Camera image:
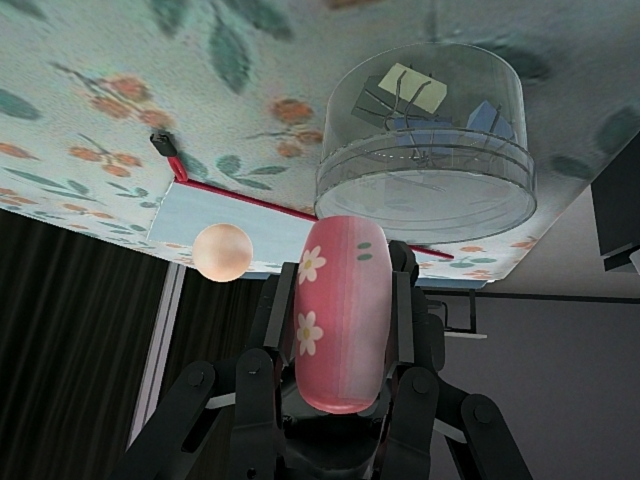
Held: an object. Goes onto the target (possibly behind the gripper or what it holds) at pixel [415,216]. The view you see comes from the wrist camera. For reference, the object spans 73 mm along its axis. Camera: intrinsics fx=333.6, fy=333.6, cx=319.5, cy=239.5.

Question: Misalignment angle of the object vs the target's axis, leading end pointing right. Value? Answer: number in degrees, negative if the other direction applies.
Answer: -1

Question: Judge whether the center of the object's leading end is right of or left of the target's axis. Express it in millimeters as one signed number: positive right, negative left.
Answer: -30.4

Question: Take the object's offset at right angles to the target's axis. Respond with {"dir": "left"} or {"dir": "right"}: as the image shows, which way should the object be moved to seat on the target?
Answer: {"dir": "right"}

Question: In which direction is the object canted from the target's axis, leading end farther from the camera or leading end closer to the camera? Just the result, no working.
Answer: farther

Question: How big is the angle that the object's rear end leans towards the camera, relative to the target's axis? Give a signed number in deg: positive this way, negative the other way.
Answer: 9

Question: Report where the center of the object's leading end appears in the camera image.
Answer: (346, 233)

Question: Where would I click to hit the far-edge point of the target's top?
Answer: (406, 243)

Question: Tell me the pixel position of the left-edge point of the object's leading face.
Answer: (310, 232)

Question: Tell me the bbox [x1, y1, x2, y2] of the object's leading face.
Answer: [310, 215, 384, 247]

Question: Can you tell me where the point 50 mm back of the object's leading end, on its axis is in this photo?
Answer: (340, 346)

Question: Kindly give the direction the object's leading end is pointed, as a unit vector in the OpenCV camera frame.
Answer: [0.09, -0.91, 0.41]

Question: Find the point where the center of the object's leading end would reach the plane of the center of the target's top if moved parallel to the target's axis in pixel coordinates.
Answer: (348, 211)

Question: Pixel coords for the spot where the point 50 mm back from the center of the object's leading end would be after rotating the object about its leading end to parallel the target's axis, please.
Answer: (339, 347)

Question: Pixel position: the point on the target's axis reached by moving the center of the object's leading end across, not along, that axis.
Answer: (415, 237)
